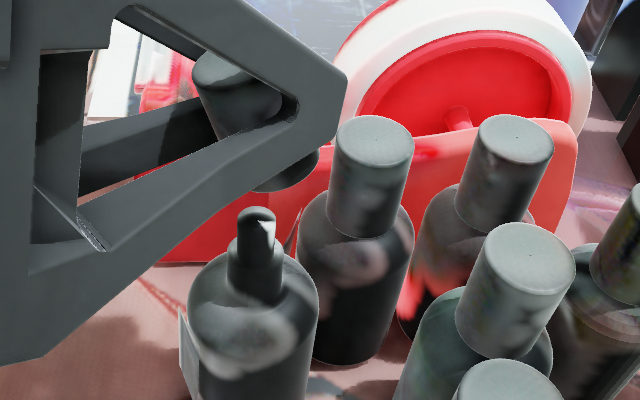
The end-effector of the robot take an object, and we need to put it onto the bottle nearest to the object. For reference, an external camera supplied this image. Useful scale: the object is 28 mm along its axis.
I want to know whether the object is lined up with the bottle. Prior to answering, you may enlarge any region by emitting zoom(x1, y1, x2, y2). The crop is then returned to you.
zoom(140, 0, 410, 270)
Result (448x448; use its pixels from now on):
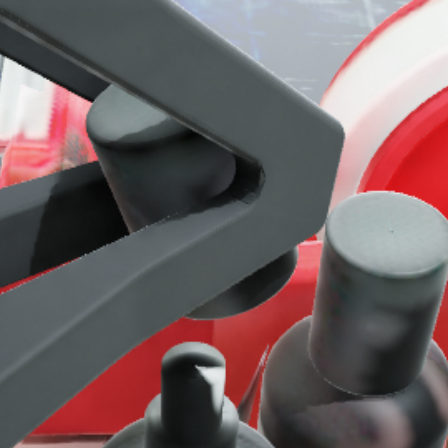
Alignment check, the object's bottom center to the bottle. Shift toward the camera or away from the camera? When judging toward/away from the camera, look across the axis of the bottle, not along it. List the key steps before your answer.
Bottom at [227, 271], bottle at [193, 365]
Gap along the axis ≈ 9.6 mm
Pushed straight on, it lands at [224, 319]
Its miss has a component of 46.9 px away from the camera
Scale that way ≈ 5.05 px/mm
Offset = 46.9 / 5.05 = 9.3 mm
Final answer: Toward
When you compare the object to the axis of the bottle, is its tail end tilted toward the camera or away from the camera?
Away
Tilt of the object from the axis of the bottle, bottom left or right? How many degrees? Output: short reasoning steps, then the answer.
Bottom at [227, 271]
20 mm back along its center line: [184, 152]
If it were straight, that would be at [235, 154]
The difference has a component of 51.2 px left
At about 7.91 px/mm, that's 51.2 / 7.91 = 6.5 mm
Its tail end leans asin(6.5 / 20) = 19° that way, so its bottom points right
Final answer: 19 degrees right
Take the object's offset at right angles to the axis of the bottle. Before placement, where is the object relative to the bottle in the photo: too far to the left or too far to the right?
It's too far to the right.
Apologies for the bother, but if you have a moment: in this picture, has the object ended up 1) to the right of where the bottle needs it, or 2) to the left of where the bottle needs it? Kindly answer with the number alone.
1
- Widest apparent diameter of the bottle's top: 66 px
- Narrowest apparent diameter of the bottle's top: 48 px
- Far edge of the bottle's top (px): [195, 341]
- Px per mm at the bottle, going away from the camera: 5.3
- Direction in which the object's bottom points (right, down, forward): [0.23, 0.72, 0.65]
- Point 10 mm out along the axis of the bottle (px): [195, 314]
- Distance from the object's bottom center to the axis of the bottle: 10.1 mm
